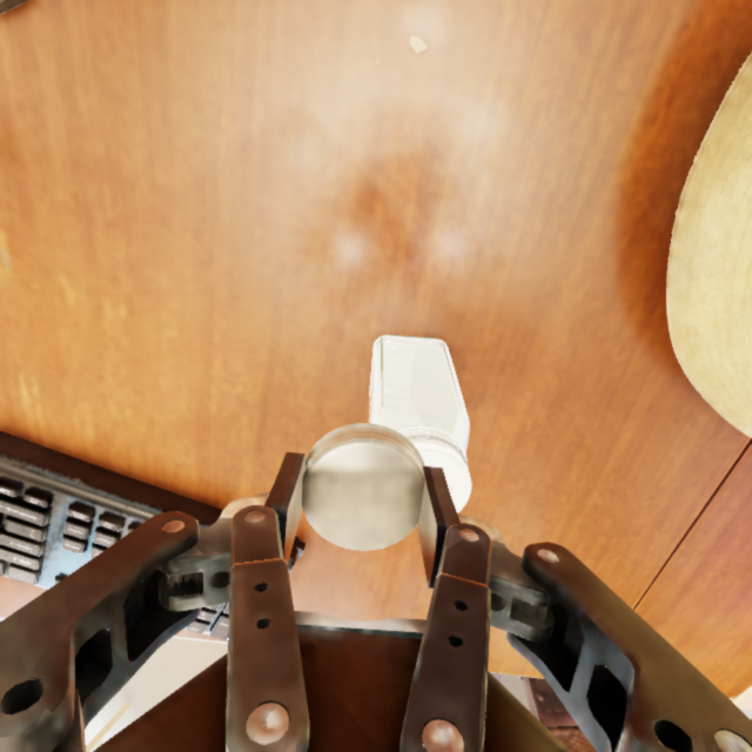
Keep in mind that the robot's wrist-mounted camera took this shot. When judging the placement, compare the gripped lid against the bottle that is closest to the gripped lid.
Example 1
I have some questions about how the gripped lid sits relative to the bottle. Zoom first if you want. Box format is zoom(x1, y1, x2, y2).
zoom(180, 320, 500, 640)
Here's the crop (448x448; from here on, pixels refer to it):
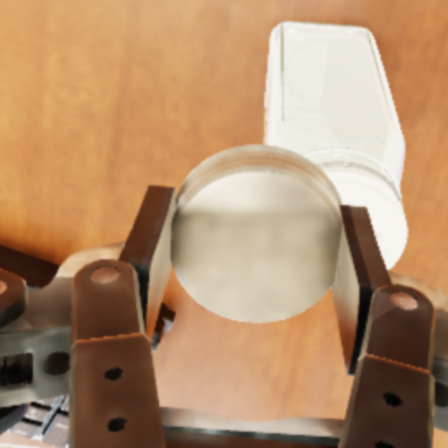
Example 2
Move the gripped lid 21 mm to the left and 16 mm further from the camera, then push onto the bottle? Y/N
No. That move goes the wrong way. Swing the gripped lid's rear end 12° further from the camera, pivoting on its leading end. Shift the gripped lid 21 mm to the right and 16 mm further from the camera. Then slide it straight on.
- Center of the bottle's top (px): (337, 238)
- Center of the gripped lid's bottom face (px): (258, 224)
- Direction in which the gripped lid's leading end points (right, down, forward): [0.00, -0.28, 0.96]
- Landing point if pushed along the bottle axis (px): (259, 197)
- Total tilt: 12°
